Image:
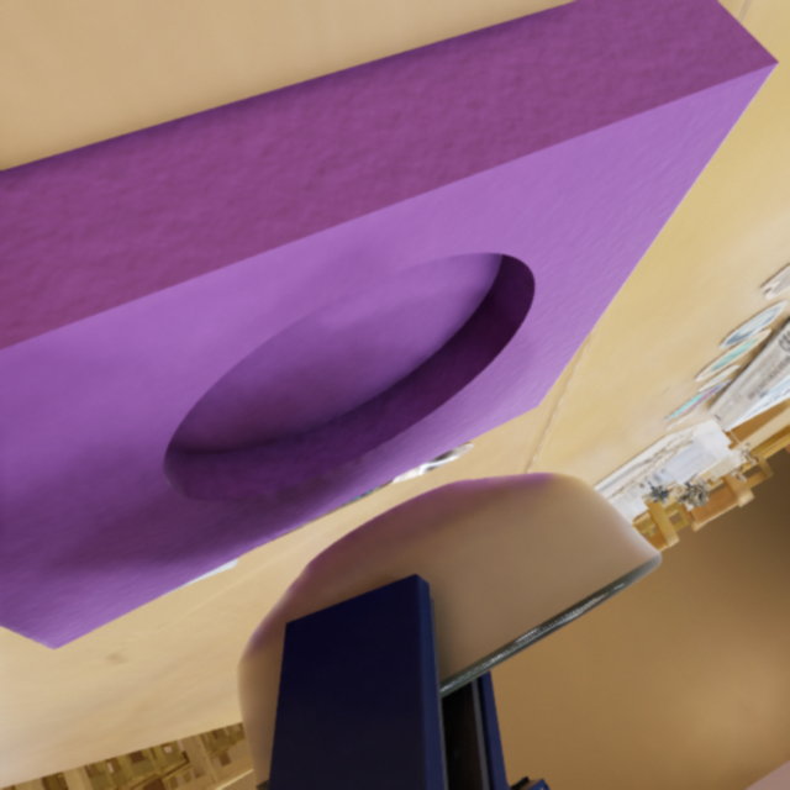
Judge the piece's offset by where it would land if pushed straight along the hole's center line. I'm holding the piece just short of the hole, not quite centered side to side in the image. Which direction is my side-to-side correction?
Rightward.
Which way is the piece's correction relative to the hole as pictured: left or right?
Right
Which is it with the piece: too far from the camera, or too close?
Too far from the camera, 20.8 mm.
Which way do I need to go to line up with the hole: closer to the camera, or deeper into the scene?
Closer to the camera.
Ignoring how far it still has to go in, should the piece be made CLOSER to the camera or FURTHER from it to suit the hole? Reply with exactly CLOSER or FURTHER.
CLOSER
